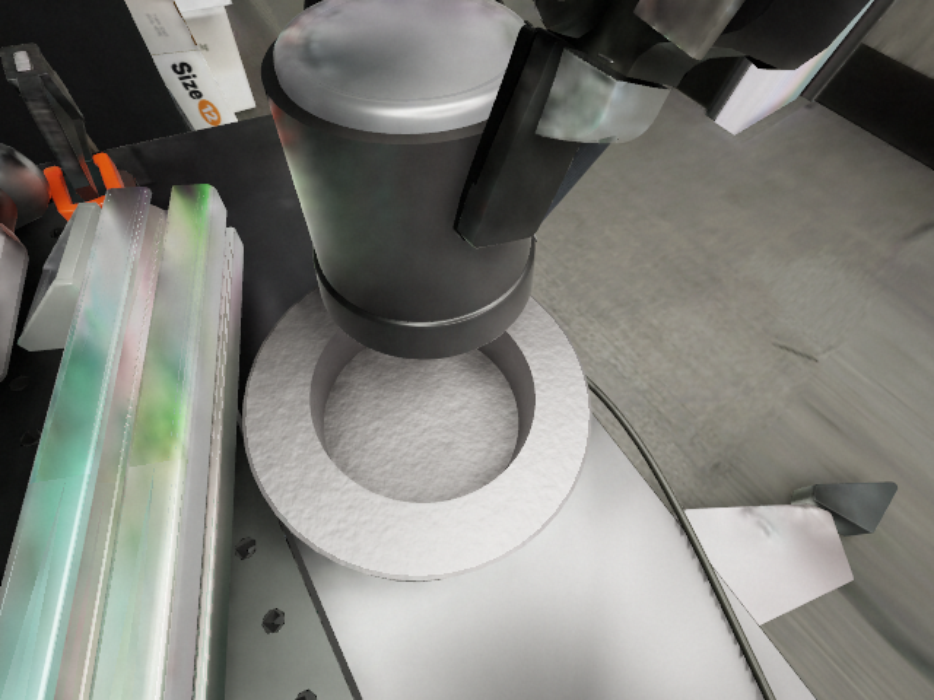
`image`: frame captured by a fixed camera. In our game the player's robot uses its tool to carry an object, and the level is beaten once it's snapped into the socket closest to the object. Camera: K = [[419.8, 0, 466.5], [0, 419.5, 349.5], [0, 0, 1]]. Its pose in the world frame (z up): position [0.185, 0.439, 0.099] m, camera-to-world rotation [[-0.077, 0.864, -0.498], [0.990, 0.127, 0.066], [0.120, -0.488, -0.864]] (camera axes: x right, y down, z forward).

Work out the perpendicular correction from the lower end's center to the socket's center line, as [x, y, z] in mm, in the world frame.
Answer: [37.1, 4.9, 0.0]
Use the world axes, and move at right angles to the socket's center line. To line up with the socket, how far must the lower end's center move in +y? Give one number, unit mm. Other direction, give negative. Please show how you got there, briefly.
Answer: Move right ≈ 2.5 mm, along [-0.07, 1.00, 0.00]
Move away from the camera ≈ -37.4 mm, along [-1.00, -0.07, 0.00]
y: 2.5 × 1.0 + -37.4 × -0.07 = 5.1 mm
=> +5.1
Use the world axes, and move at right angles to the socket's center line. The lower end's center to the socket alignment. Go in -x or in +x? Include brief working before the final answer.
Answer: Move right ≈ 2.5 mm, along [-0.07, 1.00, 0.00]
Move away from the camera ≈ -37.4 mm, along [-1.00, -0.07, 0.00]
x: 2.5 × -0.07 + -37.4 × -1.0 = 37.2 mm
=> +x
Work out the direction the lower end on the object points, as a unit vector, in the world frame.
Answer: [0.02, 0.10, -0.99]
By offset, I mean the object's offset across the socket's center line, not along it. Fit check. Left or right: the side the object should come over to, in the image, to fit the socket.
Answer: Right
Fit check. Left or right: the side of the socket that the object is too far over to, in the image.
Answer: Left
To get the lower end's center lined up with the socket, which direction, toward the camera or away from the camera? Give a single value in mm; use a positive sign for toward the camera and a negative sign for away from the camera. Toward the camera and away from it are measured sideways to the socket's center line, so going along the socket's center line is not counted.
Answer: +37.4
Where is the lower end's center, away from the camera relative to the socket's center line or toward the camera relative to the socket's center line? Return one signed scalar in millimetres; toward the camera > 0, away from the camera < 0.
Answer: -37.4
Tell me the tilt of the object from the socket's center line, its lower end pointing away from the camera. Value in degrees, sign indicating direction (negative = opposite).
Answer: -1
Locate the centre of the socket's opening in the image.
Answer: (426,385)
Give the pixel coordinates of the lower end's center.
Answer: (427,269)
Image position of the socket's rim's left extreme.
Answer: (311,378)
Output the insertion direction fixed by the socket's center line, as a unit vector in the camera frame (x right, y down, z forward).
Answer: [-0.12, 0.49, 0.86]
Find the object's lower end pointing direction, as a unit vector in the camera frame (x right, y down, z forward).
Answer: [-0.02, 0.51, 0.86]
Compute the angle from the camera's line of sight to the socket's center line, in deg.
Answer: 24
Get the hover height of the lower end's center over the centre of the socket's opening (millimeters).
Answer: 18.2
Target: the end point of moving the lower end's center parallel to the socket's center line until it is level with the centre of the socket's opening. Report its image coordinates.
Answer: (425,299)
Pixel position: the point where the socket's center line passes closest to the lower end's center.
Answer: (428,362)
